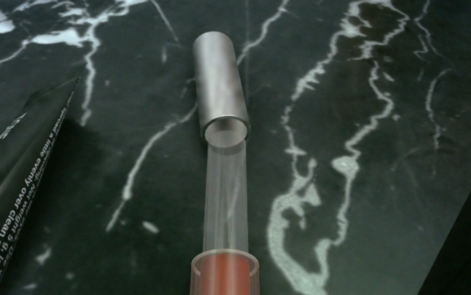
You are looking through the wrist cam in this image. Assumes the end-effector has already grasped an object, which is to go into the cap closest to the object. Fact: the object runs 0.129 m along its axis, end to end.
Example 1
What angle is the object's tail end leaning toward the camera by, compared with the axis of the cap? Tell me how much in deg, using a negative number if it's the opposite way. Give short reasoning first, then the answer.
If it were straight, the object would be seen about 49° from end-on
It's seen about 48° from end-on
Its tail end leans 49 - 48 = 1° toward the camera, so its leading end points away from the camera
Answer: +1
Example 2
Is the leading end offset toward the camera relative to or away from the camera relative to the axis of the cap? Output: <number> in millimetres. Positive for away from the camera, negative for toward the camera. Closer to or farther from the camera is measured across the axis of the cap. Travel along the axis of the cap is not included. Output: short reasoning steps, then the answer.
Leading end at [226, 143], cap at [226, 133]
Gap along the axis ≈ 1.8 mm
Pushed straight in, it lands at [226, 138]
Its miss has a component of 5.0 px away from the camera
Scale that way ≈ 2.38 px/mm
Offset = 5.0 / 2.38 = 2.1 mm
Answer: +2.1
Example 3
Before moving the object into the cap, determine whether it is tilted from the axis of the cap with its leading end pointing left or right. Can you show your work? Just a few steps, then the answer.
Leading end at [226, 143]
30 mm back along its center line: [225, 238]
If it were straight, that would be at [241, 237]
The difference has a component of 15.8 px left
At about 4.24 px/mm, that's 15.8 / 4.24 = 3.7 mm
Its tail end leans asin(3.7 / 30) = 7° that way, so its leading end points right
Answer: right
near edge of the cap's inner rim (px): [223, 118]
